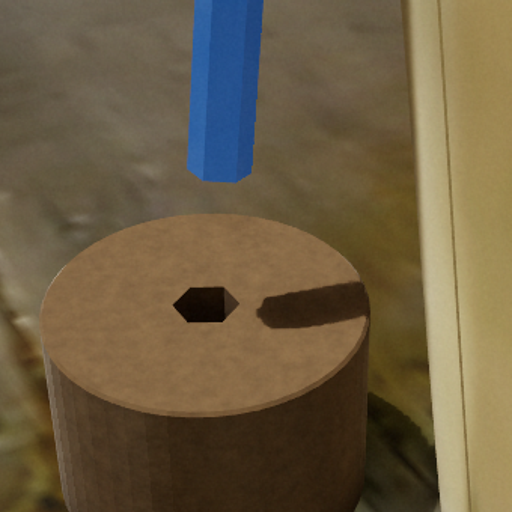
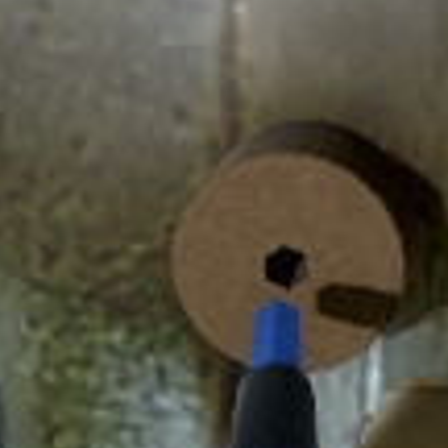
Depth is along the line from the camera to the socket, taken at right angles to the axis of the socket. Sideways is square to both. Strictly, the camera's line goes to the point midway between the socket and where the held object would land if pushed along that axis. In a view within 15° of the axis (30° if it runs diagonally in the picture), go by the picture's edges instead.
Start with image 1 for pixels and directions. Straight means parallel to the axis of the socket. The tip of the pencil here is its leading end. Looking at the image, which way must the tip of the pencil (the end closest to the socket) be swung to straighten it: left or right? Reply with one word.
right
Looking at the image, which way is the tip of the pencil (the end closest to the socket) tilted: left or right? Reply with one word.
left
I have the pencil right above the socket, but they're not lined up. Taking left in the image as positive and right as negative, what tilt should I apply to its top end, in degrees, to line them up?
5°
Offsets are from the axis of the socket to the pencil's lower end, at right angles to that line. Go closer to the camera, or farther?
Farther.
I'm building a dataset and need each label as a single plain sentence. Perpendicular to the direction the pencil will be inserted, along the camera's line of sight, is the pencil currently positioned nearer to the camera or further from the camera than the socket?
It is positioned nearer to the camera.
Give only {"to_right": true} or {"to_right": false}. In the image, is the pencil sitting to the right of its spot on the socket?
{"to_right": true}
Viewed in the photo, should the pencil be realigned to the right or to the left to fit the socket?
Left
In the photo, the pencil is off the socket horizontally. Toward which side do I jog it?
The left side
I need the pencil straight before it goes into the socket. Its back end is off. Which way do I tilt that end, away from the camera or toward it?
Toward the camera.
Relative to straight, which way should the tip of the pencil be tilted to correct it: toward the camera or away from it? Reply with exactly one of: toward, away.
away
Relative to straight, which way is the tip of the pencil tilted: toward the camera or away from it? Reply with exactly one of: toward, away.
toward
